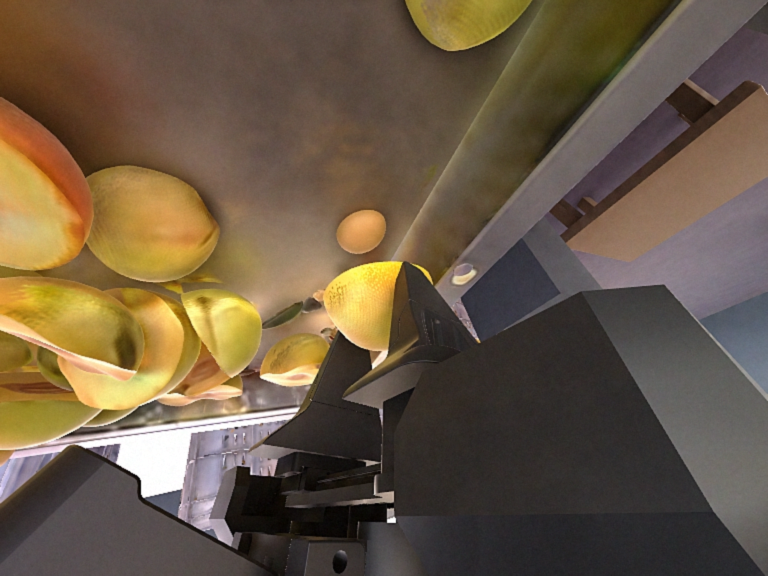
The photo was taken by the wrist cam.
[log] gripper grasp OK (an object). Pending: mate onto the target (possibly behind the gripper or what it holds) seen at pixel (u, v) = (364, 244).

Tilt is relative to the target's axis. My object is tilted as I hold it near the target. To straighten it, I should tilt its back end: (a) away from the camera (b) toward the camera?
b

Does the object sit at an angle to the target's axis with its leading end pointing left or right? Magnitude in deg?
left, 1°

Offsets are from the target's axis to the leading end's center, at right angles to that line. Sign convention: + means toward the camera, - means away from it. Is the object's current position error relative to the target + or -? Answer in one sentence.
The error is -.

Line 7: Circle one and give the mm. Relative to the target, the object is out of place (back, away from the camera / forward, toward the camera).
Back, away from the camera, 1.4 mm
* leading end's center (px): (380, 292)
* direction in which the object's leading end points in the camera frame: [-0.24, -0.84, 0.49]
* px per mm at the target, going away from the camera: 1.2
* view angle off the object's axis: 62°
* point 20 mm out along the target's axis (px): (371, 270)
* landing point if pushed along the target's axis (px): (368, 245)
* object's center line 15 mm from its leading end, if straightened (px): (386, 317)
